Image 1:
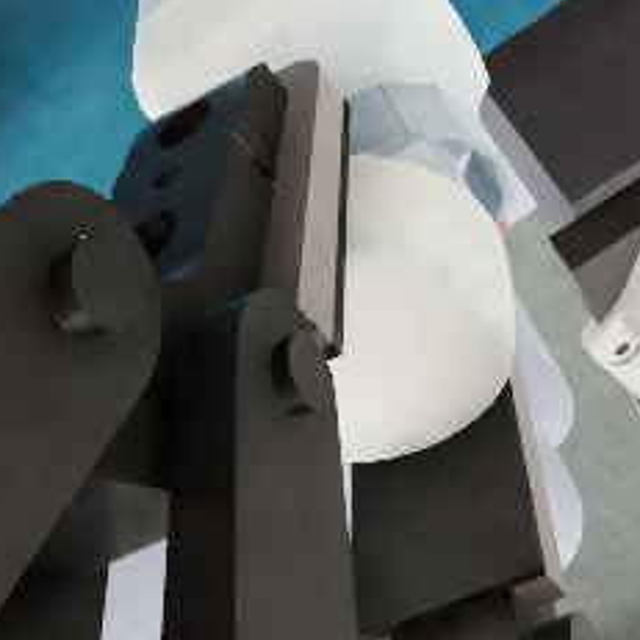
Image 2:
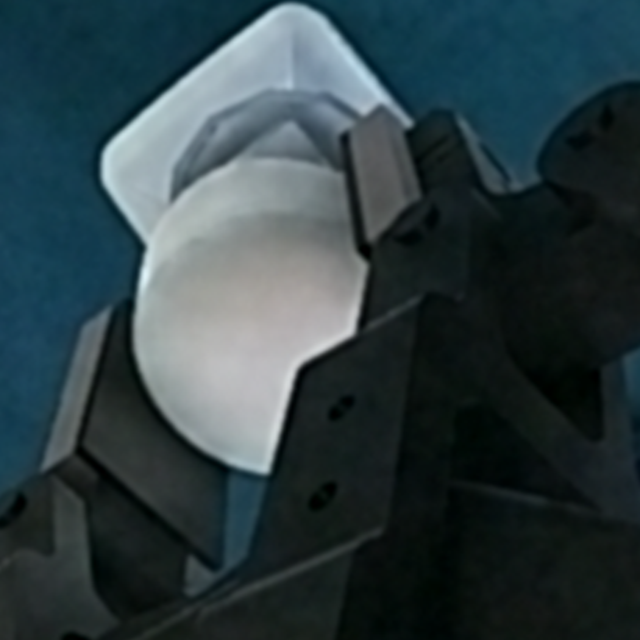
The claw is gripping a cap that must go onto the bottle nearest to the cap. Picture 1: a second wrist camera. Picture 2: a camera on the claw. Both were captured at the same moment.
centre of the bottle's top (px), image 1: (404, 224)
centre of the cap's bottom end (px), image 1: (355, 262)
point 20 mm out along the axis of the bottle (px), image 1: (463, 348)
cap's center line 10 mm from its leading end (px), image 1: (352, 330)
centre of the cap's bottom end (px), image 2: (282, 289)
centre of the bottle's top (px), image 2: (290, 213)
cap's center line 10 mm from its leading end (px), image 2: (283, 330)
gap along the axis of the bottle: 6.0 mm
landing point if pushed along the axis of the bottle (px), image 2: (283, 281)
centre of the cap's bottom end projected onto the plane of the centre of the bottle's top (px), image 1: (342, 228)
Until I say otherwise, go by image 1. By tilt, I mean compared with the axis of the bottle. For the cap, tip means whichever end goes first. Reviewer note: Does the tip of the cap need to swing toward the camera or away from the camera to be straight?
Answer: The tip needs to swing 7.2° toward the camera.
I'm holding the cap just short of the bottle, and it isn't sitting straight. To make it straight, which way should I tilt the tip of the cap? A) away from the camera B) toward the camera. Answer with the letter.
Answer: B
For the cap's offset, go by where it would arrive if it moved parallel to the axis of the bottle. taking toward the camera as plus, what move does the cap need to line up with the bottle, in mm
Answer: -4.9 mm
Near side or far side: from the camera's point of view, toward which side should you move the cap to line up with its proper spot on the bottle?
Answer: Far side
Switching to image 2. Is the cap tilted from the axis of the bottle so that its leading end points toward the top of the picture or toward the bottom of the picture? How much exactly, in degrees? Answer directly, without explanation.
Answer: 18.8 deg up
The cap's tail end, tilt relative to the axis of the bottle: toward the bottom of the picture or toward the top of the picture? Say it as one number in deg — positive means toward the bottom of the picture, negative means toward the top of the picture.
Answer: 18.8
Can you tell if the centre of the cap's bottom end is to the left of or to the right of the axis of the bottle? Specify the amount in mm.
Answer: 0.9 mm left
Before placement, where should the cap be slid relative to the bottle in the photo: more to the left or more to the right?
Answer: It should be slid more to the right.
